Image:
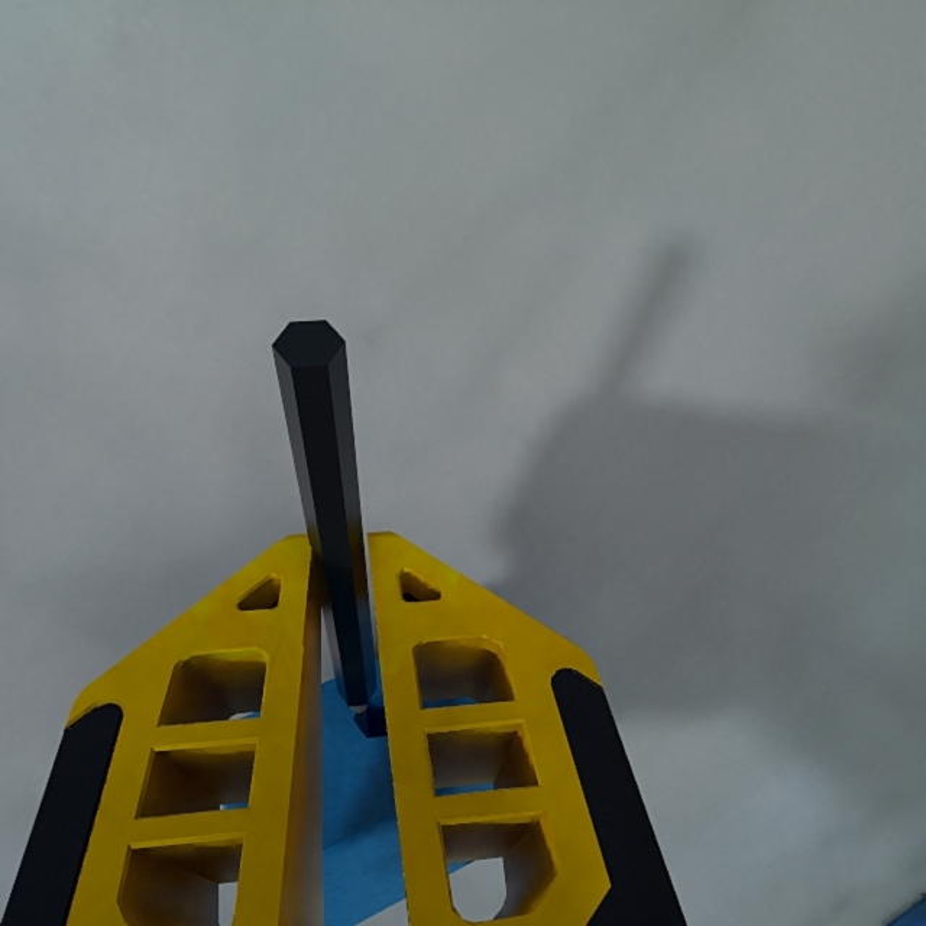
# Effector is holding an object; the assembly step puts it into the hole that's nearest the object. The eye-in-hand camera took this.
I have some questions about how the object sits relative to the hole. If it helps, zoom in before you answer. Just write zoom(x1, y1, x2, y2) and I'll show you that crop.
zoom(260, 610, 420, 770)
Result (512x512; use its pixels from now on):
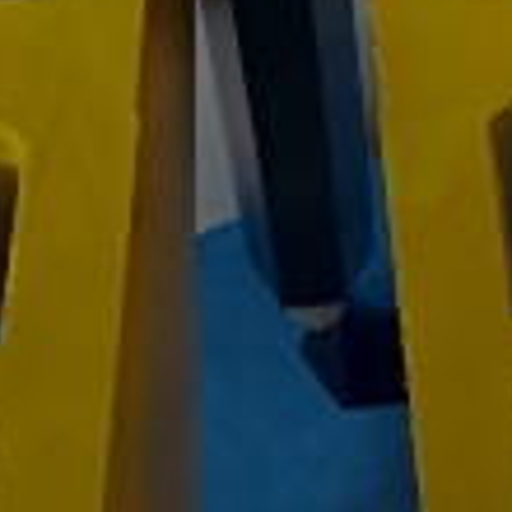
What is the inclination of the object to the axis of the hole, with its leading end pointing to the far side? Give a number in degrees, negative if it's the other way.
8
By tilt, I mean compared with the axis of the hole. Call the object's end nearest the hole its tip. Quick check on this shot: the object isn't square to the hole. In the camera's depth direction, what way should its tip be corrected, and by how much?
Toward the camera, 8°
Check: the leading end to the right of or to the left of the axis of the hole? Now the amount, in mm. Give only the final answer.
Left, 3 mm
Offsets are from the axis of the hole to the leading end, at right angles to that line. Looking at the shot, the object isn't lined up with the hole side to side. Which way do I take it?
Right
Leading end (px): [323, 333]
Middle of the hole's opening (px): [378, 340]
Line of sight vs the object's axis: 20°
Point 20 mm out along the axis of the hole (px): [364, 173]
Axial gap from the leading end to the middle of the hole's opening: 2 mm
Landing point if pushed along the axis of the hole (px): [325, 346]
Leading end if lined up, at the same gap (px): [377, 326]
